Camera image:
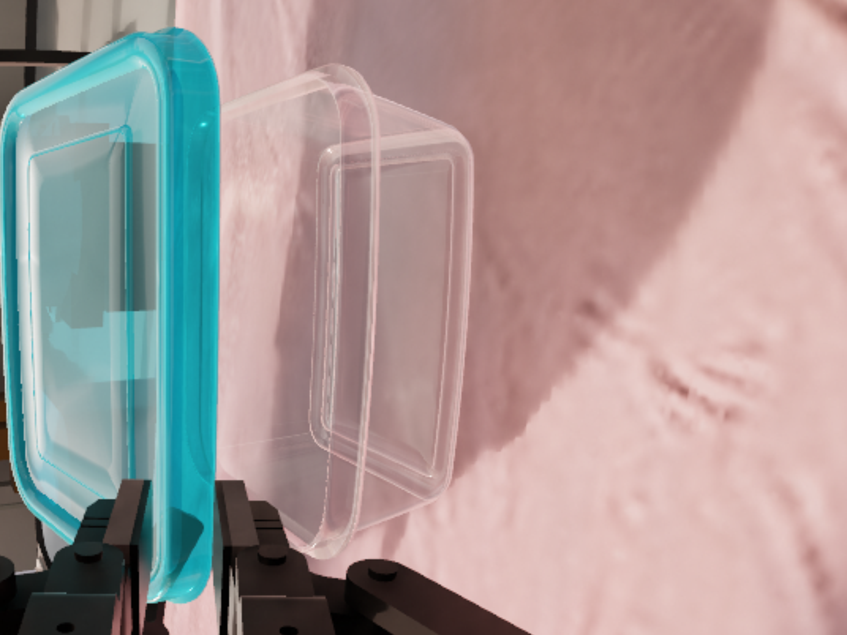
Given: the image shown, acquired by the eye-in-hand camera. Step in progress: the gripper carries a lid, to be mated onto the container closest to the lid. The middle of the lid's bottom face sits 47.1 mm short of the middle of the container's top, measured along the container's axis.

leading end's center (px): (98, 314)
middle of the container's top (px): (247, 307)
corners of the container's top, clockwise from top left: (186, 117), (344, 55), (322, 576), (184, 467)
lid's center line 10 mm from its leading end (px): (66, 317)
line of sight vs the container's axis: 63°
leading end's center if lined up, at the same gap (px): (97, 312)
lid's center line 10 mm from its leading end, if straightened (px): (63, 316)
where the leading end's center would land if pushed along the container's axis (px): (249, 309)
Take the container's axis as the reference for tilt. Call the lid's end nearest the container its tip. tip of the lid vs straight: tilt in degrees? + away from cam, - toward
+13°
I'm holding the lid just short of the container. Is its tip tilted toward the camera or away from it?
Away from the camera.
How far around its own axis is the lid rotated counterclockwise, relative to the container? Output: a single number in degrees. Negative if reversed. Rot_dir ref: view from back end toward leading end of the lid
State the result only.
0
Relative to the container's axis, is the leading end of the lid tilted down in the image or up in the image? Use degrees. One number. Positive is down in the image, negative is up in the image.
-2
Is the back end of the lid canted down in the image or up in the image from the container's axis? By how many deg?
down, 2°
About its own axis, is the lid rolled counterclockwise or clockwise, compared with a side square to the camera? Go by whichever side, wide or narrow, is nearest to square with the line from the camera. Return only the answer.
clockwise
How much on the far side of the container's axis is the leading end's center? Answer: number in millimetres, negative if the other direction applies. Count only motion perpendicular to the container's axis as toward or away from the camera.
-1.0
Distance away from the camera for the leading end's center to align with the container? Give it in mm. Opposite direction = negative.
1.0
